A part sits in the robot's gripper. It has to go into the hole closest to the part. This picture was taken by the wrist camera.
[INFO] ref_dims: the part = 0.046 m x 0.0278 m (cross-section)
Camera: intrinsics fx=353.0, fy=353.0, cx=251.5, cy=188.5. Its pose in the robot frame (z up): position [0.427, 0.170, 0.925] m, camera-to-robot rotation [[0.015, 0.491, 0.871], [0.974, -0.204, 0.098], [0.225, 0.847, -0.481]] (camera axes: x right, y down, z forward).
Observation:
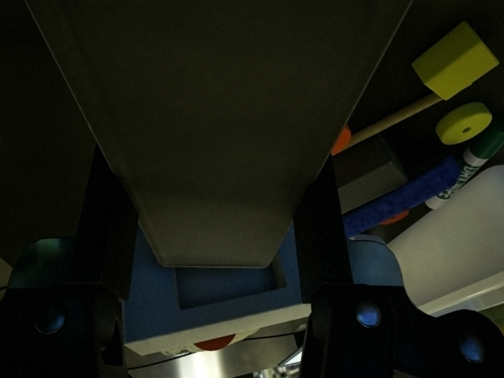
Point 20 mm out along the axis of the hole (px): (229, 249)
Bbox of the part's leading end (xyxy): [160, 206, 268, 268]

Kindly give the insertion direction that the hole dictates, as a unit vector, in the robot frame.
[0.99, -0.11, 0.00]

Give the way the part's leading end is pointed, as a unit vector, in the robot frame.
[0.99, -0.10, -0.07]
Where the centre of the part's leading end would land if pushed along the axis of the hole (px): (215, 245)

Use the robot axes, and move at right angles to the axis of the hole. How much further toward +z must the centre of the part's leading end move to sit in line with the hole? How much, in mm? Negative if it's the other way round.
10.6
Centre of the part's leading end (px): (216, 236)
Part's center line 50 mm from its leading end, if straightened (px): (217, 174)

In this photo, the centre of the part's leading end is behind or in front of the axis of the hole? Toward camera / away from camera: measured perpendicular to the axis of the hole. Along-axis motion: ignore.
Behind

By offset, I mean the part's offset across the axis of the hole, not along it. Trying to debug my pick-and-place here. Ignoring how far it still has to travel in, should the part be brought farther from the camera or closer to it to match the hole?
Closer

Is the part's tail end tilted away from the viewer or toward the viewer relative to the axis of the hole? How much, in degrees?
Toward, 4°

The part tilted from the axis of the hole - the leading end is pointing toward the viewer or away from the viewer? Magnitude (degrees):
Away, 4°
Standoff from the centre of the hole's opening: 9.8 mm
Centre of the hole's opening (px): (227, 265)
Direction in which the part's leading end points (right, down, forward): [-0.10, 0.45, 0.89]

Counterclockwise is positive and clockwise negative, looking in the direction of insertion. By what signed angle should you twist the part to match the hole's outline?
+12°

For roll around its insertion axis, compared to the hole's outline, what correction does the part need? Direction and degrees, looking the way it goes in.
Counterclockwise 12°
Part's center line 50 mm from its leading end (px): (217, 184)
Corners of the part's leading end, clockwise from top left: (166, 206), (266, 209), (268, 268), (160, 267)
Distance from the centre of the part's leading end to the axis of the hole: 11.2 mm
